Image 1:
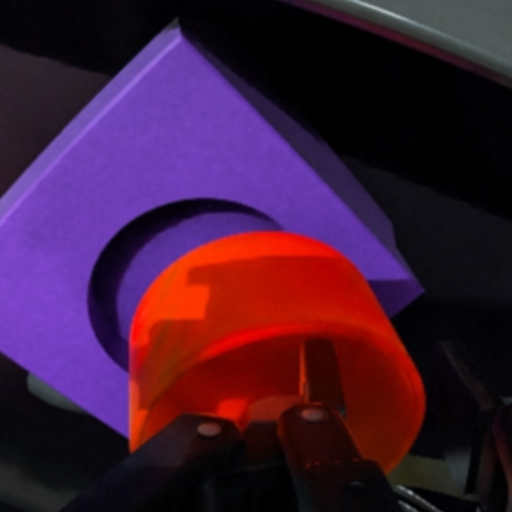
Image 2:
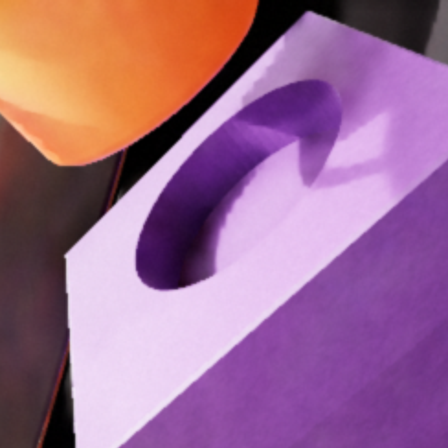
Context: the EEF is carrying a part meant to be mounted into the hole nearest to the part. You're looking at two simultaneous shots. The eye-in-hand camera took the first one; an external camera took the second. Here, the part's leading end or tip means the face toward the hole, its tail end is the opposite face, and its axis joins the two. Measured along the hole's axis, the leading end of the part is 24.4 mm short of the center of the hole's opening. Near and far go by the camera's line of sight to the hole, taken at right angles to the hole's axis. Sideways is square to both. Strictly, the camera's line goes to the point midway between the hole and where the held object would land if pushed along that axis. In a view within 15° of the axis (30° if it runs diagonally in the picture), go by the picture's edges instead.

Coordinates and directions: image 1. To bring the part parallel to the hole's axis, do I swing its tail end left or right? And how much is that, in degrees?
1 degree left
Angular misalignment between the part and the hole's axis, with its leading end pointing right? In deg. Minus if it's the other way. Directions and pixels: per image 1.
-1
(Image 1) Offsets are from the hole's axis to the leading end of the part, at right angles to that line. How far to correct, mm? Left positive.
11.4 mm
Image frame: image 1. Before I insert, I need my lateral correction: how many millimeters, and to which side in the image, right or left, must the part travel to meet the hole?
11.4 mm, left
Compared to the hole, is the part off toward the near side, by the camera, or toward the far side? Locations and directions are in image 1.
Toward the near side, 5.1 mm.
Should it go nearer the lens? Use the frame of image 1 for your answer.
No
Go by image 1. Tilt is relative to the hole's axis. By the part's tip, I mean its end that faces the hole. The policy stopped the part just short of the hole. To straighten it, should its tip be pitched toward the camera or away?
Its tip should be pitched away from the camera.
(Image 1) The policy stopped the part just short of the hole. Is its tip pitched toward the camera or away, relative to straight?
Its tip is pitched toward the camera.
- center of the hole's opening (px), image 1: (200, 303)
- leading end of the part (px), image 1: (252, 330)
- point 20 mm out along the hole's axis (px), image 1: (206, 346)
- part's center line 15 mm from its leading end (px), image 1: (264, 375)
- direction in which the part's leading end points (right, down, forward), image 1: [-0.23, -0.65, 0.73]
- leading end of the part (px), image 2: (151, 77)
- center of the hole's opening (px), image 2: (228, 181)
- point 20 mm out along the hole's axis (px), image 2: (166, 115)
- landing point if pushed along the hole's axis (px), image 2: (224, 157)
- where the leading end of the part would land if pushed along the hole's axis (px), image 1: (240, 278)
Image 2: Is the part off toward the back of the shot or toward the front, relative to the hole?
Toward the back
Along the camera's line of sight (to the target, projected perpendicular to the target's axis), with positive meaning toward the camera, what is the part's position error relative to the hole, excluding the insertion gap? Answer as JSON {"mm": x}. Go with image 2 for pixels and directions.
{"mm": -12.1}
